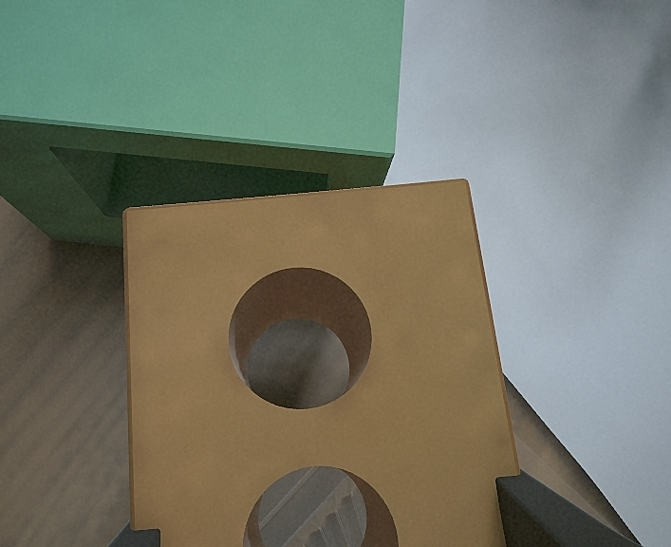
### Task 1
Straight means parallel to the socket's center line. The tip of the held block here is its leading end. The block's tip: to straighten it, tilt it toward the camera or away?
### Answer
Toward, by 2.0°.
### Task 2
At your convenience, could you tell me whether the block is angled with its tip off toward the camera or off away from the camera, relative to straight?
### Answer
Away
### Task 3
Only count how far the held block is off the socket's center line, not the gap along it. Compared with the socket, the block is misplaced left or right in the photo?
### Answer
Right
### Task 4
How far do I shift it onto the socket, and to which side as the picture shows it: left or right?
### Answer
19 mm to the left
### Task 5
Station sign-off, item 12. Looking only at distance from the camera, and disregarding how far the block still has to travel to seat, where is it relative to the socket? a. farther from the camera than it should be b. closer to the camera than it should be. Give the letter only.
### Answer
b
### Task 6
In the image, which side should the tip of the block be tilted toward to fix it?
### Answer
Right
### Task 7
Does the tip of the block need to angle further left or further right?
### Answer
Further right
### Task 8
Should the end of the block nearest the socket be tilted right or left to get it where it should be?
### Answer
right
